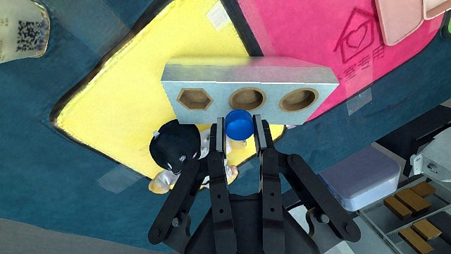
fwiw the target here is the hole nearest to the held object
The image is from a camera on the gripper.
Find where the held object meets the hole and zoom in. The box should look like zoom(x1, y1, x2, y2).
zoom(180, 60, 280, 160)
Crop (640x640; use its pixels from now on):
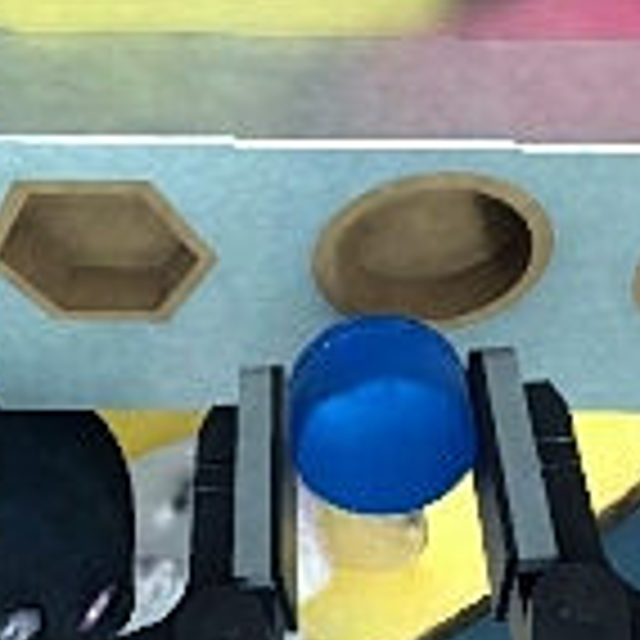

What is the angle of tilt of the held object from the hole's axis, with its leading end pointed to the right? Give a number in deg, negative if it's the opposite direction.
-1

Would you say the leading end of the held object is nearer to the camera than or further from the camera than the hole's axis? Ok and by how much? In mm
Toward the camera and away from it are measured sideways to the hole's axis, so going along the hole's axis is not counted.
further, 7.1 mm

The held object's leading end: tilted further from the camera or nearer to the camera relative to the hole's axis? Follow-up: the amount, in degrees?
further, 19°

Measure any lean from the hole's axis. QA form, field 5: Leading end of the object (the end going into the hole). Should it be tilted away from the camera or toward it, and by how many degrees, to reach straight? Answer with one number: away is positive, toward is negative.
-19°

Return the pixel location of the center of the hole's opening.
(431, 261)

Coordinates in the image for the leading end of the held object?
(376, 387)

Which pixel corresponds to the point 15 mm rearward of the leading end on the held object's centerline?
(381, 446)

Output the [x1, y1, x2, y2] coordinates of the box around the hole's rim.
[331, 188, 533, 322]

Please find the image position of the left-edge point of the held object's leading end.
(288, 397)

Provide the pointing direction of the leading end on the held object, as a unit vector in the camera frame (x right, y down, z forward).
[0.02, -0.65, 0.76]

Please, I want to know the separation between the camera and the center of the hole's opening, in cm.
16.4 cm

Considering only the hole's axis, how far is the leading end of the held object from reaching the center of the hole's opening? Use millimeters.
19.8 mm

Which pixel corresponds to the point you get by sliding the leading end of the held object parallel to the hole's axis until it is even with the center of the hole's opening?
(369, 294)

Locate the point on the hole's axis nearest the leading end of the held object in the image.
(443, 356)

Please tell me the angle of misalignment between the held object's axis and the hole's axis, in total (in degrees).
19°
